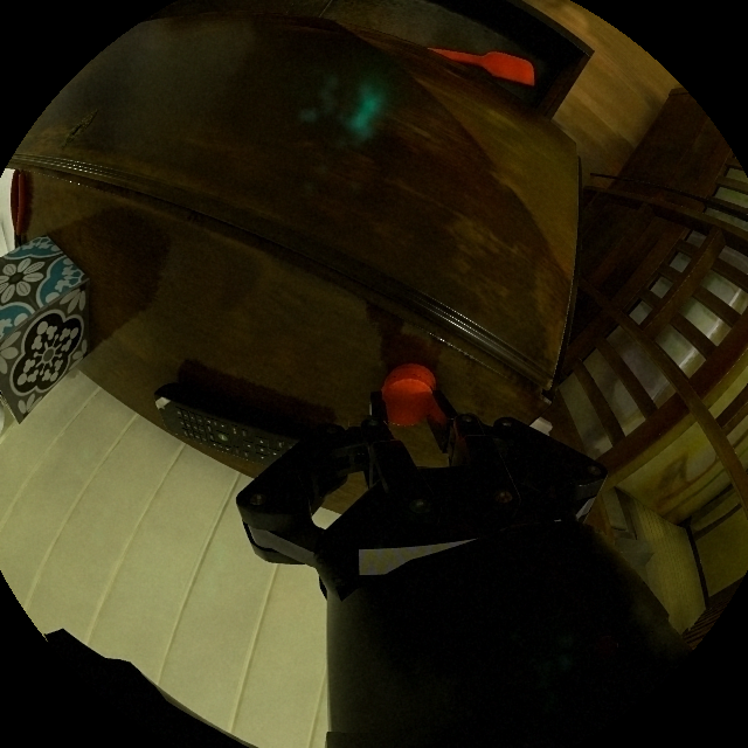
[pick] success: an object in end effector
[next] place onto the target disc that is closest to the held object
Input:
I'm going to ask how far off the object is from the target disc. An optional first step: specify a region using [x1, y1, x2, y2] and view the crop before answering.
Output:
[330, 330, 450, 450]
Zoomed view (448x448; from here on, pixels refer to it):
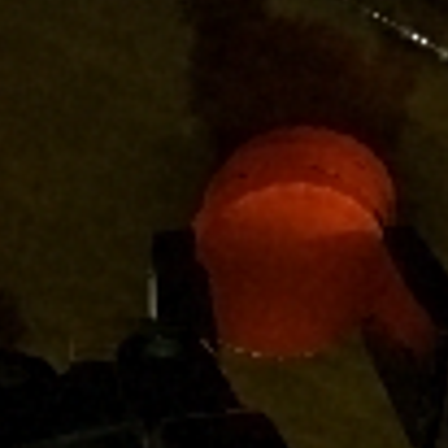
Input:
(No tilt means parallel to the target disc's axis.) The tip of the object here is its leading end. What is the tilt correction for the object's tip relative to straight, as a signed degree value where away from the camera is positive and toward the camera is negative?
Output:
-11°
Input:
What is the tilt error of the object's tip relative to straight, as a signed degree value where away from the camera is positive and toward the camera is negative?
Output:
+11°
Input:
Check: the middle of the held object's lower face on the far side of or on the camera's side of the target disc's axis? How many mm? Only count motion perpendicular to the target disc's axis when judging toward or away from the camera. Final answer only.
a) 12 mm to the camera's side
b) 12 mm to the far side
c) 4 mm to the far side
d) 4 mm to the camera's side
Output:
d
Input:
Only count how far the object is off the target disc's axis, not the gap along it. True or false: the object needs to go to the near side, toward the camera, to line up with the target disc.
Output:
False
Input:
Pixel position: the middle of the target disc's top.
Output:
(292, 242)
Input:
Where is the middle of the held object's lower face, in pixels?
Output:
(282, 253)
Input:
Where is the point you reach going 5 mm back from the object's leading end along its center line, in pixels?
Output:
(287, 269)
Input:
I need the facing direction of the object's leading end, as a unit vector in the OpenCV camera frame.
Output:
[-0.05, -0.43, 0.90]
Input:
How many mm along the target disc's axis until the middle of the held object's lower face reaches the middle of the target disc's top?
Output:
7 mm
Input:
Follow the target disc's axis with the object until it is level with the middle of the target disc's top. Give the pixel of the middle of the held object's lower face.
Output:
(284, 224)
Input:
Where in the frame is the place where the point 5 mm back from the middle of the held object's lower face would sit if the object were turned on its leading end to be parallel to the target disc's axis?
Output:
(281, 274)
